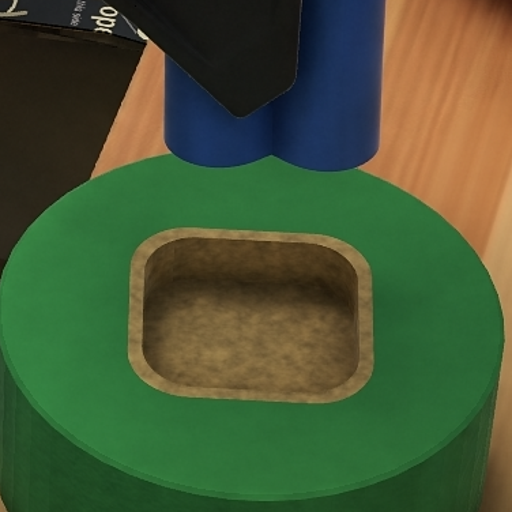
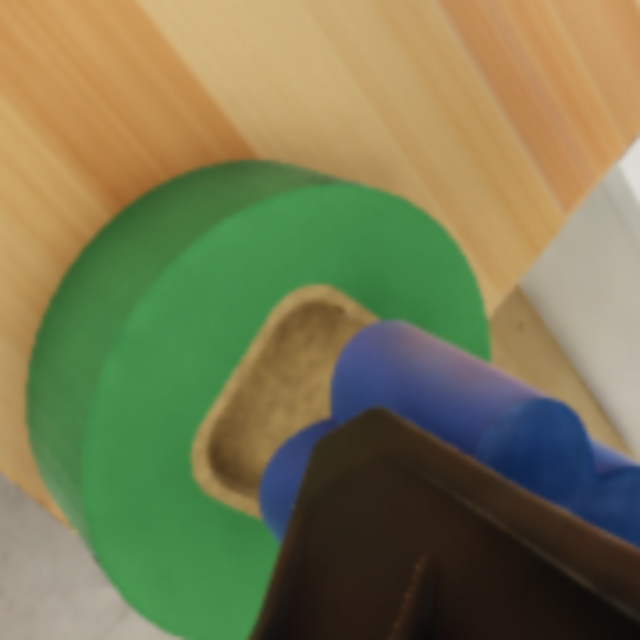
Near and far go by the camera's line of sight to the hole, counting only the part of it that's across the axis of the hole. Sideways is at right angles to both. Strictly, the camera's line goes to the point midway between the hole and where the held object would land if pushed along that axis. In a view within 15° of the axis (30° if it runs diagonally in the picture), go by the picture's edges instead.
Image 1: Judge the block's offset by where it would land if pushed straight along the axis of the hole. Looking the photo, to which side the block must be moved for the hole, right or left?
Left

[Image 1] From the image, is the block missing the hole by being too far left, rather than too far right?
No

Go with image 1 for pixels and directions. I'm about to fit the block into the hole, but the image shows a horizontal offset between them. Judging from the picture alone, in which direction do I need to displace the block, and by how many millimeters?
Left, 1 mm.

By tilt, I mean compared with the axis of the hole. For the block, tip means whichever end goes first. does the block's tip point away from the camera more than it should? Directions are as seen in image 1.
no

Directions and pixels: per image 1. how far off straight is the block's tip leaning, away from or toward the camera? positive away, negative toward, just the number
-8°

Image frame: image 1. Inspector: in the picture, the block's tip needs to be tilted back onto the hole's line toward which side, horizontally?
Left

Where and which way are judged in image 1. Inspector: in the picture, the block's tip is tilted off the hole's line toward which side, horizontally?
Right

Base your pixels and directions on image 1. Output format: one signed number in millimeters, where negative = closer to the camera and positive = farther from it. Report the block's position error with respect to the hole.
11

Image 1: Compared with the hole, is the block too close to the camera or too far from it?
Too far

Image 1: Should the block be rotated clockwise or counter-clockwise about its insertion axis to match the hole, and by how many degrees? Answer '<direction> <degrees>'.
counter-clockwise 2
